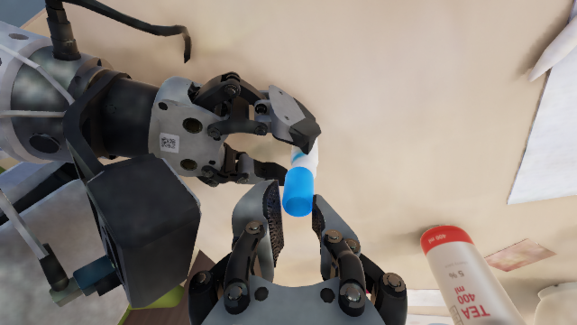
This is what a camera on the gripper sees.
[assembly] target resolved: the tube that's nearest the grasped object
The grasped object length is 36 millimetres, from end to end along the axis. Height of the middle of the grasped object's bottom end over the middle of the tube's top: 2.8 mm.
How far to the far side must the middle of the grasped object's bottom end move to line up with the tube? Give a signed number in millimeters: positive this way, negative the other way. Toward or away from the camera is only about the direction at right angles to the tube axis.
-2.7

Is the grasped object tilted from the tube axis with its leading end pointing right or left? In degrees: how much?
0°

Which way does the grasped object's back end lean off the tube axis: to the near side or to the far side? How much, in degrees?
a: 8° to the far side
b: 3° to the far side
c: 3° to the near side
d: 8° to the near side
d

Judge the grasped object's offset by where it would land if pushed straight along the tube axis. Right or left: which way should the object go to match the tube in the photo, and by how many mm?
Right, 3.6 mm
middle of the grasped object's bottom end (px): [299, 178]
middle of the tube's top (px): [303, 174]
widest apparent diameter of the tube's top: 25 px
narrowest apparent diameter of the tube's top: 19 px
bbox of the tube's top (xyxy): [291, 164, 316, 183]
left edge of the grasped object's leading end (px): [285, 177]
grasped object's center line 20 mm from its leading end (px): [298, 192]
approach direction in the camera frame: [0.08, -0.62, 0.78]
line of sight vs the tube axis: 41°
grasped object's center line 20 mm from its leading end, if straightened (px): [298, 195]
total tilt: 8°
